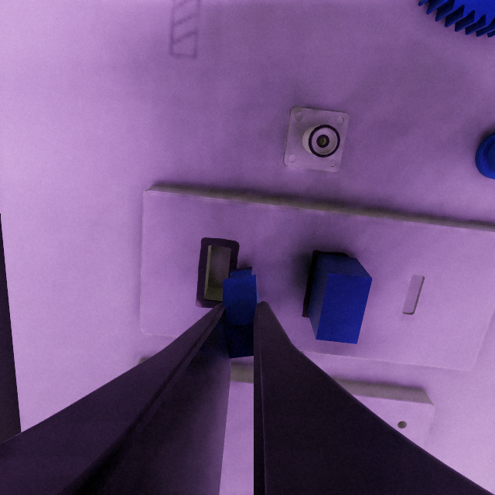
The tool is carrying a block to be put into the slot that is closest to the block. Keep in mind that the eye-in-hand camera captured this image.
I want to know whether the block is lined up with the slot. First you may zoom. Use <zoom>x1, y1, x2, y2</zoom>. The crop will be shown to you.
<zoom>160, 220, 320, 380</zoom>
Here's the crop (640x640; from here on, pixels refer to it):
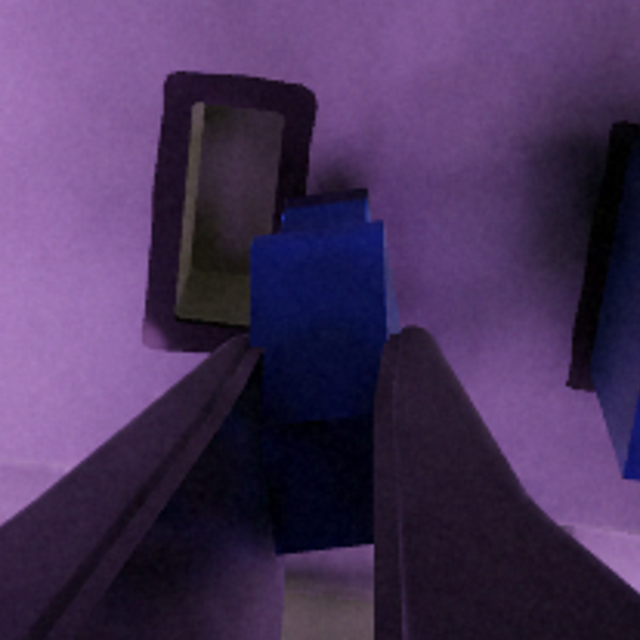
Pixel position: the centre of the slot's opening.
(227, 220)
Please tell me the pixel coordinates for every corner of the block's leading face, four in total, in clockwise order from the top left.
(285, 198), (368, 187), (401, 390), (323, 400)
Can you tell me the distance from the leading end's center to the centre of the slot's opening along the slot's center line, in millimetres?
2.3
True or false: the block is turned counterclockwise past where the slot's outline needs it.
True
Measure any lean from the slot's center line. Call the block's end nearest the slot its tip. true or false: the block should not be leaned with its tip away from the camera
false
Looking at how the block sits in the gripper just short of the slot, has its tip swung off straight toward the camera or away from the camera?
Its tip has swung 2° toward the camera.
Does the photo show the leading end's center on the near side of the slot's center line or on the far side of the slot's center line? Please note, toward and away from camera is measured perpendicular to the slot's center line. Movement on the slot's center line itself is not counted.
Far side
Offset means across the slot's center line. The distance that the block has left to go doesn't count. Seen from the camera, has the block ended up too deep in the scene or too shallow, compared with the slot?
Too deep
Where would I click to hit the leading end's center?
(344, 296)
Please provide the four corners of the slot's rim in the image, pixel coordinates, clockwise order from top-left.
(191, 100), (285, 112), (261, 332), (172, 322)
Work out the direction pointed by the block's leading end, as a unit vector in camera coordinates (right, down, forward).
[0.03, -0.34, 0.94]
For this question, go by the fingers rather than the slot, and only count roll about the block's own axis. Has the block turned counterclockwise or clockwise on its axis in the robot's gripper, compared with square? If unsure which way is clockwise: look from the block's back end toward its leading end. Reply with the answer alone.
Counterclockwise
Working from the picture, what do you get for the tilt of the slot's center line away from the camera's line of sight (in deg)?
23
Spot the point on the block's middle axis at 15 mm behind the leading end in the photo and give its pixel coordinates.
(337, 395)
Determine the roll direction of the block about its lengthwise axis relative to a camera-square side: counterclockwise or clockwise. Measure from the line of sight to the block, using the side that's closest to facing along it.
Counterclockwise
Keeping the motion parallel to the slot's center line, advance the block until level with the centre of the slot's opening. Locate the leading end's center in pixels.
(345, 284)
